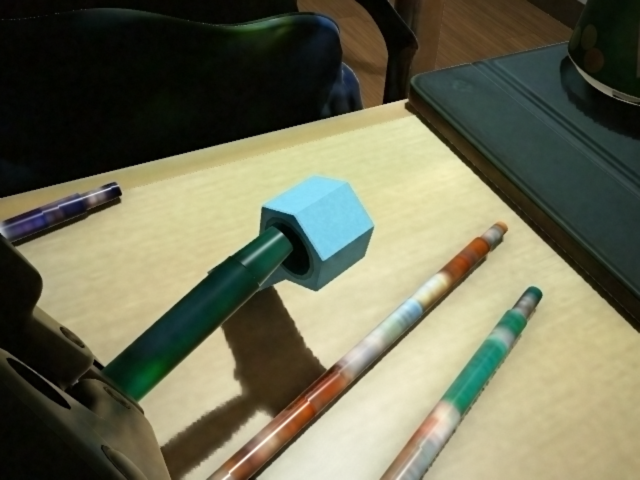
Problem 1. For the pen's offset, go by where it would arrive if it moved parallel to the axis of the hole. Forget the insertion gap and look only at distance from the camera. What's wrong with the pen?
Too close to the camera.
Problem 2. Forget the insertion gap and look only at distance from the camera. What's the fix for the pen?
Move it away from the camera.
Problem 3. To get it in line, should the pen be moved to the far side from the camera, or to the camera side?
To the far side from the camera, 5.0 mm.
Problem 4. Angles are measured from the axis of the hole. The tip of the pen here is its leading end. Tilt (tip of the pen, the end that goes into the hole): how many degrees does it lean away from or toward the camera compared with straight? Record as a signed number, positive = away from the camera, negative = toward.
-14°
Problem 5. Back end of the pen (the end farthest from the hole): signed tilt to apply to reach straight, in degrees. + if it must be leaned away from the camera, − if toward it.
-14°
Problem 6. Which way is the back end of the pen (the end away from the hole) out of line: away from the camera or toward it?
Away from the camera
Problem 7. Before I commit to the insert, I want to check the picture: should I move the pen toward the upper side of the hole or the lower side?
Move it toward the lower side in the picture.
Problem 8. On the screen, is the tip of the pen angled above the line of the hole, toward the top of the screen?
Yes
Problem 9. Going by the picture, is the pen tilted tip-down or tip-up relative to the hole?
tip-up
